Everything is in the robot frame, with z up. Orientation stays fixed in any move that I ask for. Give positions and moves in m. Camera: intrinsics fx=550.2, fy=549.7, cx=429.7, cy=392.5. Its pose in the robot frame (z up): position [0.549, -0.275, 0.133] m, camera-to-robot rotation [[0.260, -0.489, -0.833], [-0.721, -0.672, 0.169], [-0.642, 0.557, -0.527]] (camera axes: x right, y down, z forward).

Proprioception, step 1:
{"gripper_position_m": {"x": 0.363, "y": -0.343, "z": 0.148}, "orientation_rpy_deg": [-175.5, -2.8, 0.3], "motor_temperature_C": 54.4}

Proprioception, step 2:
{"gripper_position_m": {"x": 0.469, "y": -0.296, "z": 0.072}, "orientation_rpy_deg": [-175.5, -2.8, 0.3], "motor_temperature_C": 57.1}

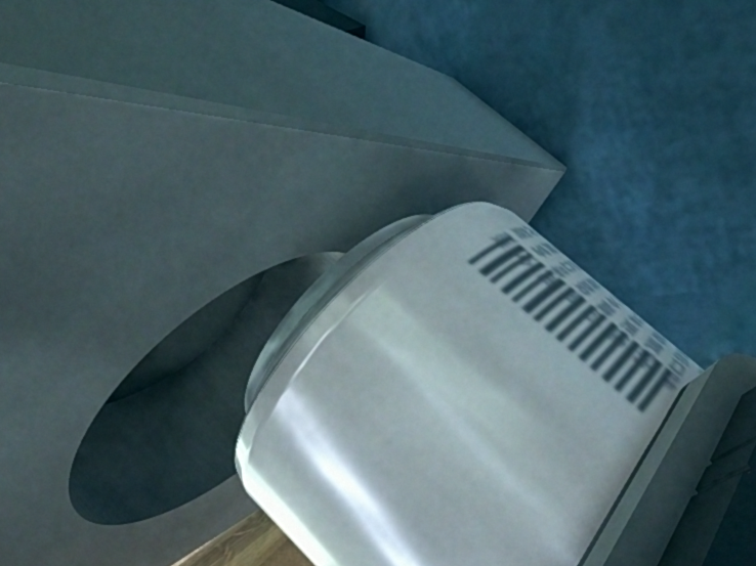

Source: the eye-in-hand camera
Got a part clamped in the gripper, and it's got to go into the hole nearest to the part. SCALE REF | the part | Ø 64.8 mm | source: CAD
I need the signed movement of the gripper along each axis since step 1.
{"x": 0.106, "y": 0.047, "z": -0.076}
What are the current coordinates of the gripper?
{"x": 0.469, "y": -0.296, "z": 0.072}
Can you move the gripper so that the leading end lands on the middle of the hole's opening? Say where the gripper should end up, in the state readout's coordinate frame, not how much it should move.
{"x": 0.452, "y": -0.288, "z": 0.089}
